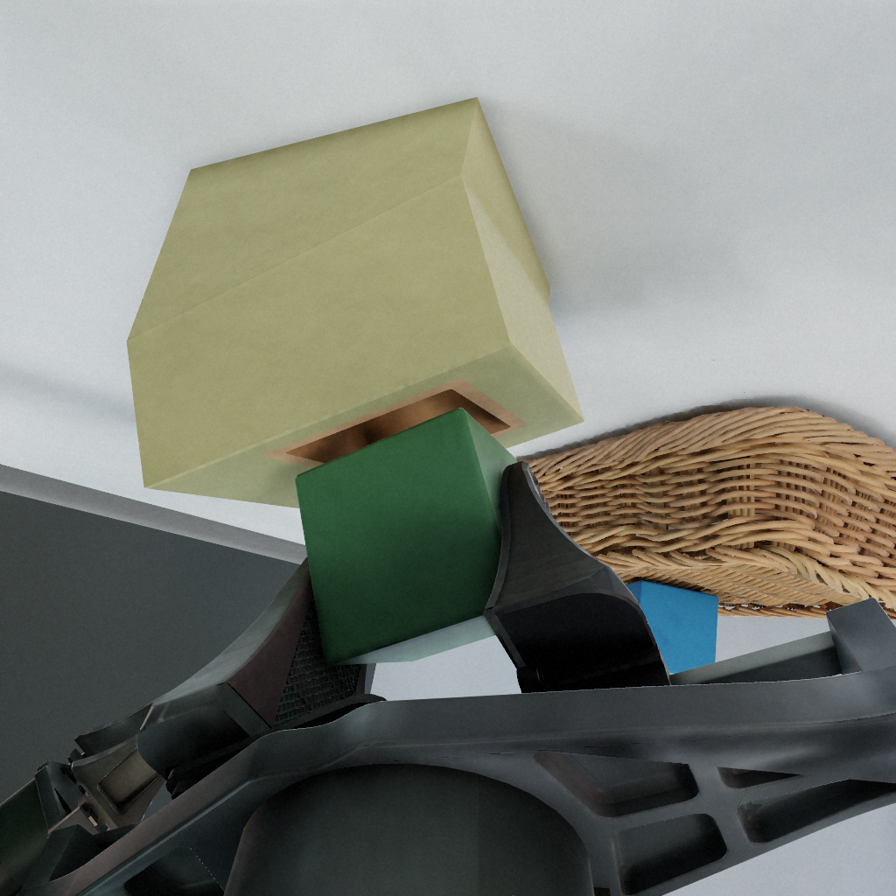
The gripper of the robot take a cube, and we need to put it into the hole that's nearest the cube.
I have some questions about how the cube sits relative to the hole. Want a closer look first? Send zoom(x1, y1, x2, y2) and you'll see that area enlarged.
zoom(260, 330, 680, 750)
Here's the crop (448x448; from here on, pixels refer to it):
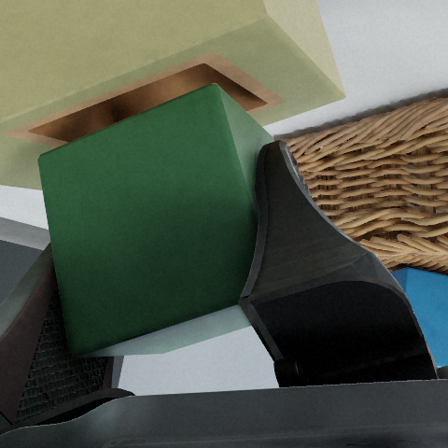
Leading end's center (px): [163, 144]
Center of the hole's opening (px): [156, 116]
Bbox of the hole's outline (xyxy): [25, 61, 268, 155]
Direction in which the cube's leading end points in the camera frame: [-0.26, -0.89, 0.38]
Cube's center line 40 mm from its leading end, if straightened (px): [198, 291]
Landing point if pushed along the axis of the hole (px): [156, 113]
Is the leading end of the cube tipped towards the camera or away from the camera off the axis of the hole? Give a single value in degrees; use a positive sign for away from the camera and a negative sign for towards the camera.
7
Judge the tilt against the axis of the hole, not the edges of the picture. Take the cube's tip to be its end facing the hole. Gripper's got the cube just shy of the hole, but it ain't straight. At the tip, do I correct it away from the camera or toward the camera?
Toward
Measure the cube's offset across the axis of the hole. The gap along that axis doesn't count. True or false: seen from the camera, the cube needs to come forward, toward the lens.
False
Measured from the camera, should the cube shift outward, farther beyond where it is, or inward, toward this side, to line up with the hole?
Outward
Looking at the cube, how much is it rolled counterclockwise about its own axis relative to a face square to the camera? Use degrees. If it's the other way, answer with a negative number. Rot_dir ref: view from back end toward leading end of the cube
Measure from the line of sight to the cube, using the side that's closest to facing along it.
19
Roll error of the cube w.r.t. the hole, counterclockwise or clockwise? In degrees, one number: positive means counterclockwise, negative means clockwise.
-3
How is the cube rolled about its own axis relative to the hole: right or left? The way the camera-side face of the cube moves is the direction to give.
Right
